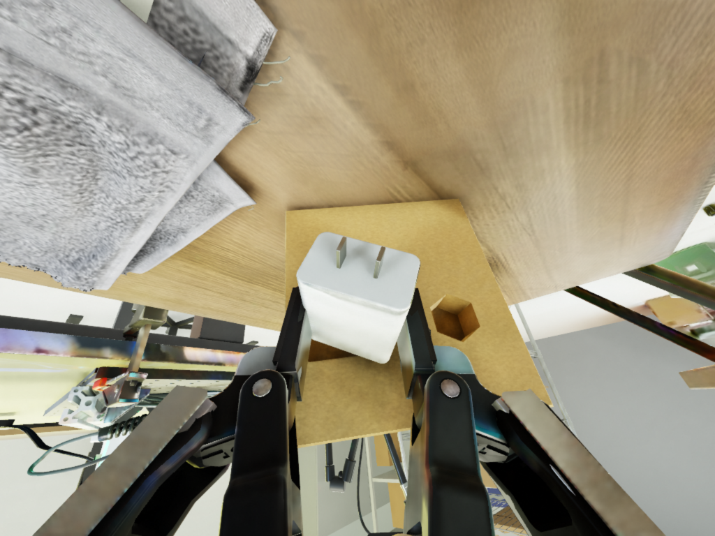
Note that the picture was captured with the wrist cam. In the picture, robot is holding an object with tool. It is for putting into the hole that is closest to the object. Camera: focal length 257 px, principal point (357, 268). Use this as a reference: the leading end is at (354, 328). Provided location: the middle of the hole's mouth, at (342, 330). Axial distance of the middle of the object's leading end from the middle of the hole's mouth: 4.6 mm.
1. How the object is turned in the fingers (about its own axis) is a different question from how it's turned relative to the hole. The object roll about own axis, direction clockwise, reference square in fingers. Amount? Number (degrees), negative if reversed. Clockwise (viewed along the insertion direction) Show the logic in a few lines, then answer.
Across its leading end, its midline runs from (318, 316) to (393, 341)
Square in the fingers, that would run from (314, 327) to (394, 329)
So it's rolled about 18° clockwise
Final answer: 18

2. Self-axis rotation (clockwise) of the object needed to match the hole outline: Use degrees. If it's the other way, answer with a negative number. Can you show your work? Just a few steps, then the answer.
Across its leading end, its midline runs from (318, 316) to (393, 341)
Matched to the hole, that would run from (314, 333) to (393, 323)
So it's rolled about 27° clockwise
Final answer: -27

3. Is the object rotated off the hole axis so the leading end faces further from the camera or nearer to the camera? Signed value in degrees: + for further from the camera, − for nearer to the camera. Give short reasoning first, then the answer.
If it were straight, the object would be seen about 17° from end-on
It's seen about 24° from end-on
Its tail end leans 24 - 17 = 7° further from the camera, so its leading end points nearer to the camera
Final answer: -7

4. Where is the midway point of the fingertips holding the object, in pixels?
(355, 300)

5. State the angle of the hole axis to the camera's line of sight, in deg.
17

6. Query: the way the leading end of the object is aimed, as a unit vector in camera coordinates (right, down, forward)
[-0.03, 0.61, 0.79]

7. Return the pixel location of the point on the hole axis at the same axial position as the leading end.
(342, 327)

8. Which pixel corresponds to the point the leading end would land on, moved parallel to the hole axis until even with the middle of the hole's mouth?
(354, 331)

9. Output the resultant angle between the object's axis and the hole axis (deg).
7
